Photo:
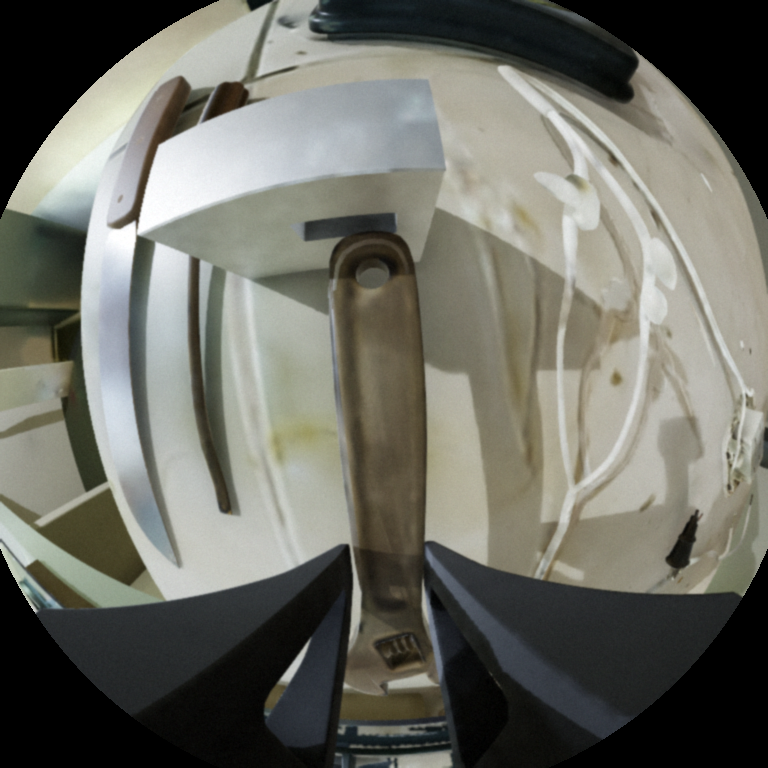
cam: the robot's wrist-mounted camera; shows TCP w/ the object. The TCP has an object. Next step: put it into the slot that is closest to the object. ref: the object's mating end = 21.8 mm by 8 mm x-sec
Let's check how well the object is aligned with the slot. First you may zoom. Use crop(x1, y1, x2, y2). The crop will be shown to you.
crop(160, 200, 530, 570)
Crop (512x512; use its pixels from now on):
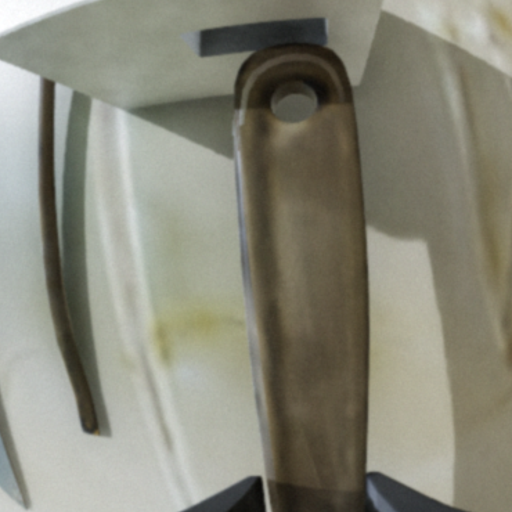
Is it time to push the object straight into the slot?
No. Swing the object's back end 6 degrees further from the camera, pivoting on its leading end. Move the object 6.6 mm to the left and 2.3 mm nearer to the camera. Then guide it straight in.
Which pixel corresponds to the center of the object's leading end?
x=291, y=50
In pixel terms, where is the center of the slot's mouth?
x=256, y=37
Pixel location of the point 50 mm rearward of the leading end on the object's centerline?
x=304, y=307
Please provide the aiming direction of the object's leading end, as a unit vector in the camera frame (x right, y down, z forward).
[-0.05, -1.00, -0.02]
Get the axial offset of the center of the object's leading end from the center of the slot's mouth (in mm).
2.2 mm
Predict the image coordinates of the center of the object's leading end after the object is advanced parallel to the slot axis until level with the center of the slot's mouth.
x=290, y=40
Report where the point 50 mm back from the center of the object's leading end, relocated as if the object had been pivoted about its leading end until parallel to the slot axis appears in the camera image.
x=303, y=302
